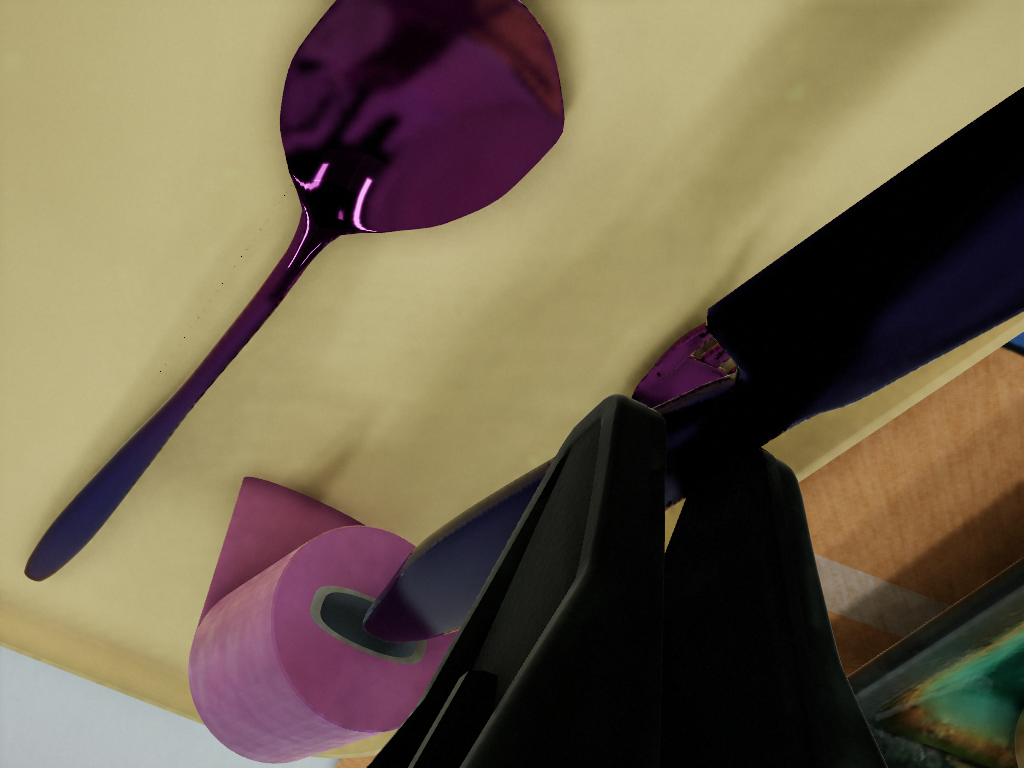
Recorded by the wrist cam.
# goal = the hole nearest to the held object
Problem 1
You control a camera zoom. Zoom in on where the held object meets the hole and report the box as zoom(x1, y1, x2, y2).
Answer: zoom(260, 338, 690, 768)
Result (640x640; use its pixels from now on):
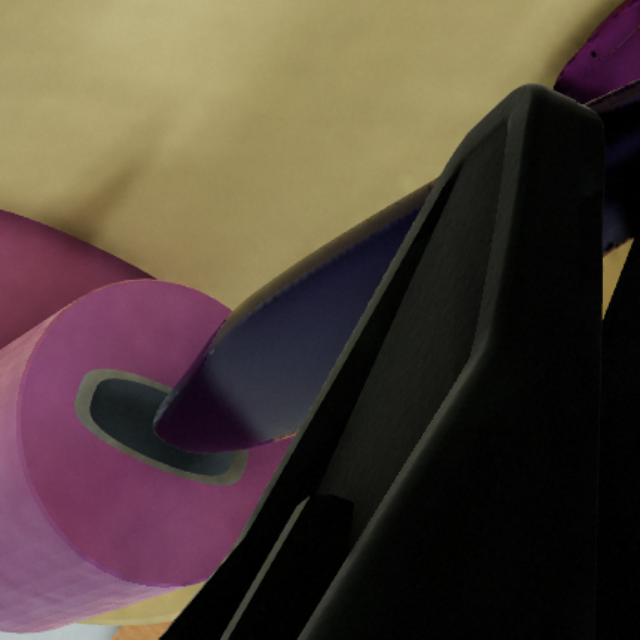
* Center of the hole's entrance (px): [164, 427]
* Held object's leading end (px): [177, 435]
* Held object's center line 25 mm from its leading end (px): [266, 379]
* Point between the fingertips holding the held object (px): [546, 220]
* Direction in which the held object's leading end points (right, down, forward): [-0.46, 0.39, 0.80]
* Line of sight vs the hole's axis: 29°
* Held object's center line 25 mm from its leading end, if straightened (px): [283, 386]
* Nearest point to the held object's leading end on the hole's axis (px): [189, 415]
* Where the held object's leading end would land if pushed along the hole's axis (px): [151, 447]
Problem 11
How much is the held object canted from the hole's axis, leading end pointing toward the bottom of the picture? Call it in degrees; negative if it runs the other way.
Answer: 3
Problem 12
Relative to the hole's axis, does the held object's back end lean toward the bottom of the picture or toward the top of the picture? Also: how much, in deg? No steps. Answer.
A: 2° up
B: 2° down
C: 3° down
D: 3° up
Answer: D
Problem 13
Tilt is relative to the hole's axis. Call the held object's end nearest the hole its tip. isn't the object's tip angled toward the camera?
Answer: no
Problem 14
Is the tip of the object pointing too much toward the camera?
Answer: No
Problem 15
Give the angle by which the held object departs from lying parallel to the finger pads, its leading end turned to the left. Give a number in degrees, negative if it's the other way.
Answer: 0
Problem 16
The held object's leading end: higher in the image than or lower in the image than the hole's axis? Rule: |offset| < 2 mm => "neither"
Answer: neither
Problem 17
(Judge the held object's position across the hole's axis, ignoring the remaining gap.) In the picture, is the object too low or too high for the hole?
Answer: It's too low in the picture.
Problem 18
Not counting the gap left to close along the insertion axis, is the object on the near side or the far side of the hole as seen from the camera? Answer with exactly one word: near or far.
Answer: near
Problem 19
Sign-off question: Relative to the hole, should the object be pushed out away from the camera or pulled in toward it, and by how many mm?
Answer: Out away from the camera, 2.6 mm
